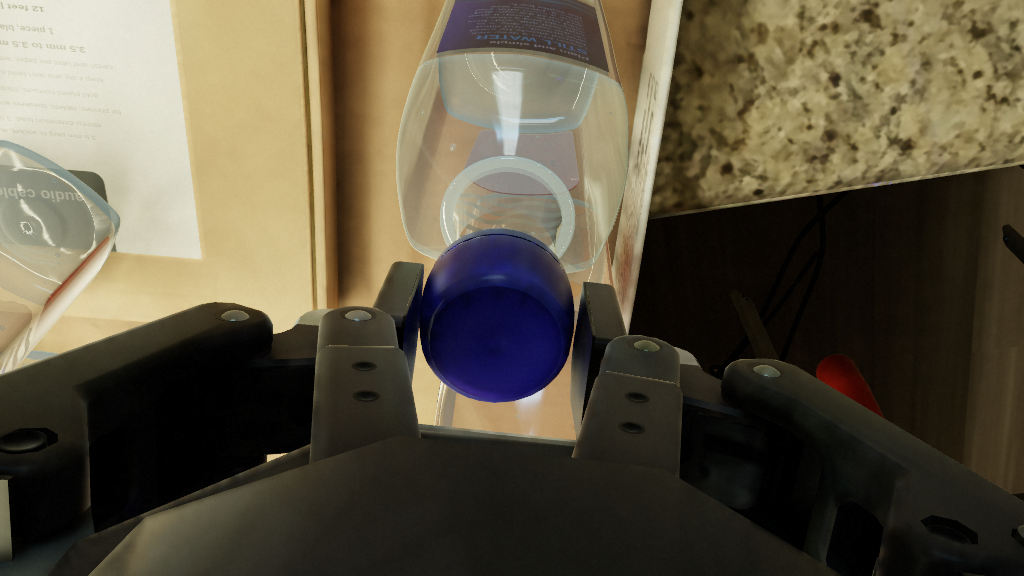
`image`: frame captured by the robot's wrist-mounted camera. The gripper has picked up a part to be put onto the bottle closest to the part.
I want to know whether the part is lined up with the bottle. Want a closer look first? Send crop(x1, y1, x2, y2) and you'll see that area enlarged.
crop(380, 180, 630, 430)
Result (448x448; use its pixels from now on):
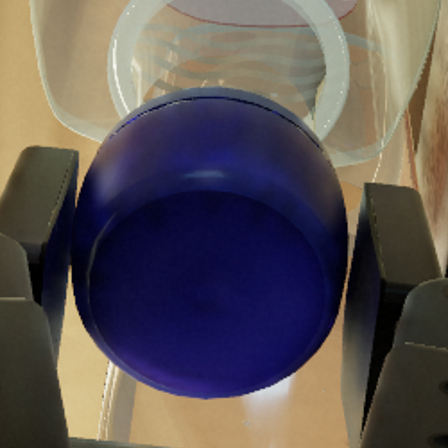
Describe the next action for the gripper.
Tilt the part's rear end 3° farther from the camera, pivoting on its leading end. Then guide it straight on.
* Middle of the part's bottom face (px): [213, 198]
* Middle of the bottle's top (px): [224, 136]
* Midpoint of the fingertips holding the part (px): [207, 246]
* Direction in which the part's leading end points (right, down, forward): [0.02, -0.46, 0.89]
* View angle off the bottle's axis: 28°
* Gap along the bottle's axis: 14.6 mm
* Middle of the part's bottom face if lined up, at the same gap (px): [219, 195]
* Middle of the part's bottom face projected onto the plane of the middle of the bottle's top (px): [217, 140]
